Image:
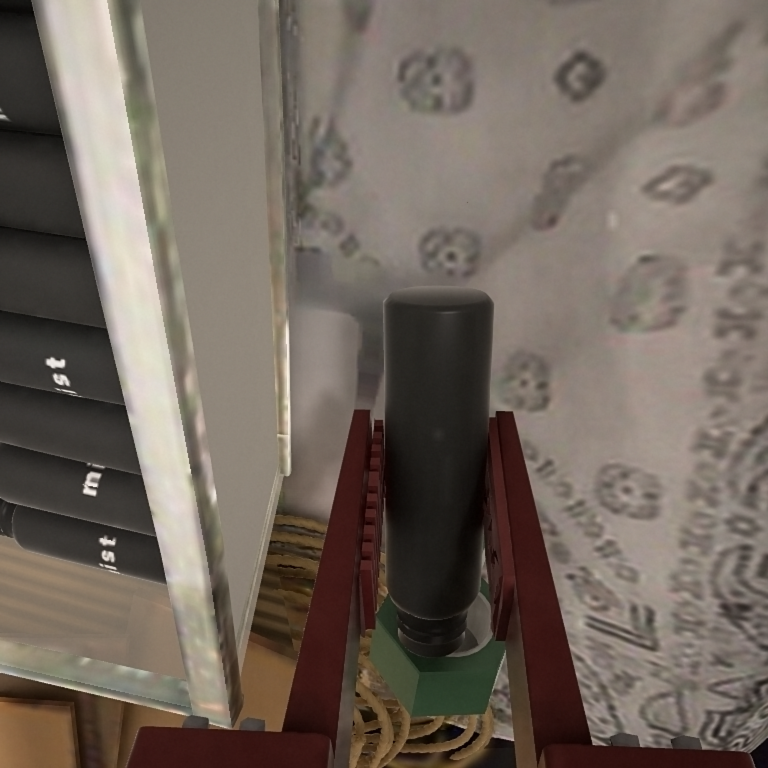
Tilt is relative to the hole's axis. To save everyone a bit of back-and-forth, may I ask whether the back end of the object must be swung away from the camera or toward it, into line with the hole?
Toward
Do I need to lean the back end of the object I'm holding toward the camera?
Yes.
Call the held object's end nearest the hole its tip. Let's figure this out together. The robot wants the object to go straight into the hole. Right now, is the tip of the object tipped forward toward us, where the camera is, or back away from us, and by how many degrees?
Forward toward us, 12 degrees.
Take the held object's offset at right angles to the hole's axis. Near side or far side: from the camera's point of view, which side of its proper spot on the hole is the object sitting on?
Near side
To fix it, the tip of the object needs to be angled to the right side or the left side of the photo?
It needs to be angled to the left side.
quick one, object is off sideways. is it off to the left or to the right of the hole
to the left
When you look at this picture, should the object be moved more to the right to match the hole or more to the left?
right
